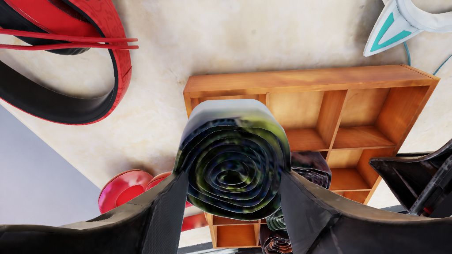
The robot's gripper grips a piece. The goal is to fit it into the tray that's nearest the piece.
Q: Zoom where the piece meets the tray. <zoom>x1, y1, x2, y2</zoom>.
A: <zoom>130, 10, 350, 230</zoom>
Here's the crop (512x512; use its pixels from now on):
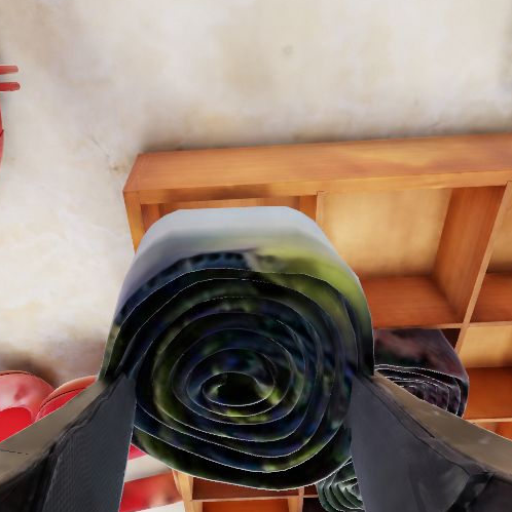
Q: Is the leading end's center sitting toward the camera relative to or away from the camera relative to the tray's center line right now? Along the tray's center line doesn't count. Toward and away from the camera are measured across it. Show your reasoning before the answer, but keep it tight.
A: Leading end at (234, 297), tray at (232, 273)
Gap along the axis ≈ 37.4 mm
Pushed straight in, it lands at (232, 250)
Its miss has a component of 22.4 px toward the camera
Scale that way ≈ 1.68 px/mm
Offset = 22.4 / 1.68 = 13.3 mm
Answer: toward
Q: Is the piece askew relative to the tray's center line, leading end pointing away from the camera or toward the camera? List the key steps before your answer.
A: Leading end at (234, 297)
50 mm back along its center line: (234, 367)
If it were straight, that would be at (238, 390)
The difference has a component of 20.7 px toward the camera
At about 2.13 px/mm, that's 20.7 / 2.13 = 9.7 mm
Its tail end leans asin(9.7 / 50) = 11° that way, so its leading end points away from the camera
Answer: away
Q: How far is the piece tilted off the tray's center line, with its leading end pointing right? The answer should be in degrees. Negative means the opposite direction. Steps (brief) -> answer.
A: Leading end at (234, 297)
50 mm back along its center line: (234, 367)
If it were straight, that would be at (238, 390)
The difference has a component of 2.5 px left
At about 3.09 px/mm, that's 2.5 / 3.09 = 0.8 mm
Its tail end leans asin(0.8 / 50) = 1° that way, so its leading end points right
Answer: 1
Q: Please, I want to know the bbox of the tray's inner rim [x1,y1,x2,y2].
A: [139, 194, 317, 336]
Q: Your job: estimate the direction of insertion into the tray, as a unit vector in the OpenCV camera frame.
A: [-0.01, -0.57, 0.82]
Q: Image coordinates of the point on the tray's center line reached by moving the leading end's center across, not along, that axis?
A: (234, 321)
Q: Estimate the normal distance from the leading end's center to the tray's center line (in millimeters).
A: 13.3 mm
